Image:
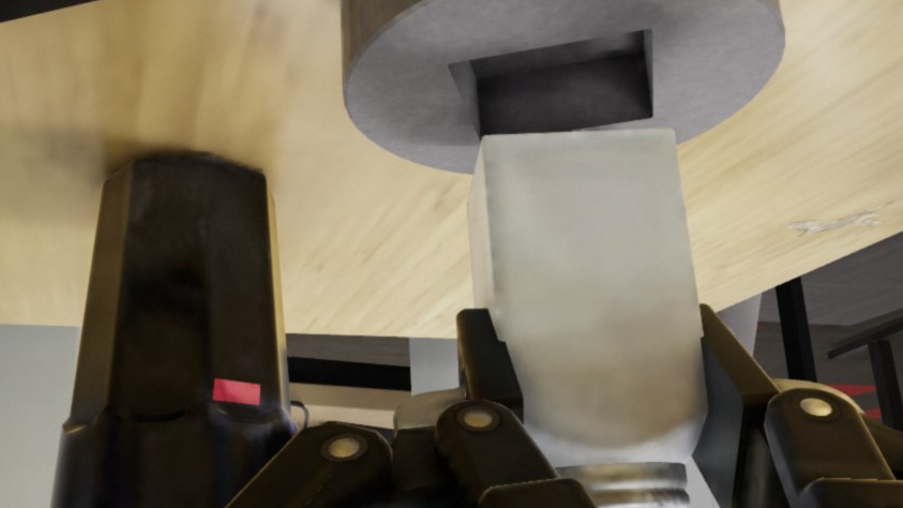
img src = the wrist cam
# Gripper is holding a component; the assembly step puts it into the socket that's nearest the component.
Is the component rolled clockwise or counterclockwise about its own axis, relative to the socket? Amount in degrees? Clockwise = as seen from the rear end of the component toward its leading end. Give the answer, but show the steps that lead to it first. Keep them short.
Across its leading end, its midline runs from (473, 170) to (648, 163)
Matched to the socket, that would run from (474, 180) to (652, 153)
So it's rolled about 16° clockwise
Answer: Clockwise, 16°
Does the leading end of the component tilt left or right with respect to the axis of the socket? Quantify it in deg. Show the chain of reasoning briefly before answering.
Leading end at (561, 167)
50 mm back along its center line: (588, 424)
If it were straight, that would be at (587, 424)
The difference has a component of 1.3 px right
At about 5.67 px/mm, that's 1.3 / 5.67 = 0.2 mm
Its rear end leans asin(0.2 / 50) = 0° that way
Answer: 0°
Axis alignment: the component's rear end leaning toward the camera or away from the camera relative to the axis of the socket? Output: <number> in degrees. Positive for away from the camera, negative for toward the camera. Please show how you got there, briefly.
If it were straight, the component would be seen about 67° from end-on
It's seen about 68° from end-on
Its rear end leans 68 - 67 = 1° away from the camera, so its leading end points toward the camera
Answer: 1
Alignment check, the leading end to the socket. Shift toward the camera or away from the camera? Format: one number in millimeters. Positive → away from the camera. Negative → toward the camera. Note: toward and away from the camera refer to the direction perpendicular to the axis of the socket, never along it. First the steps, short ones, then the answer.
Leading end at (561, 167), socket at (557, 92)
Gap along the axis ≈ 12.6 mm
Pushed straight in, it lands at (555, 108)
Its miss has a component of 15.8 px away from the camera
Scale that way ≈ 2.37 px/mm
Offset = 15.8 / 2.37 = 6.7 mm
Answer: -6.7
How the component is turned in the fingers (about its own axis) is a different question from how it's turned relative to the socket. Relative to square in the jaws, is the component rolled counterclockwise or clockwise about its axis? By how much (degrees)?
Clockwise, 2°
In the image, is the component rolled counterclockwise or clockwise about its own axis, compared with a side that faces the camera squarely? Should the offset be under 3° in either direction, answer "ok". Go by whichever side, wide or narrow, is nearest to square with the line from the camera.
Clockwise
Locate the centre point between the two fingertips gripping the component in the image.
(579, 350)
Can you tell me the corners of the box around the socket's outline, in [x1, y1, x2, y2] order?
[446, 28, 653, 144]
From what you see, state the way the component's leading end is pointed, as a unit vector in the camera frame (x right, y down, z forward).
[-0.05, -0.96, 0.27]
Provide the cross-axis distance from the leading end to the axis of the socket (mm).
6.7 mm
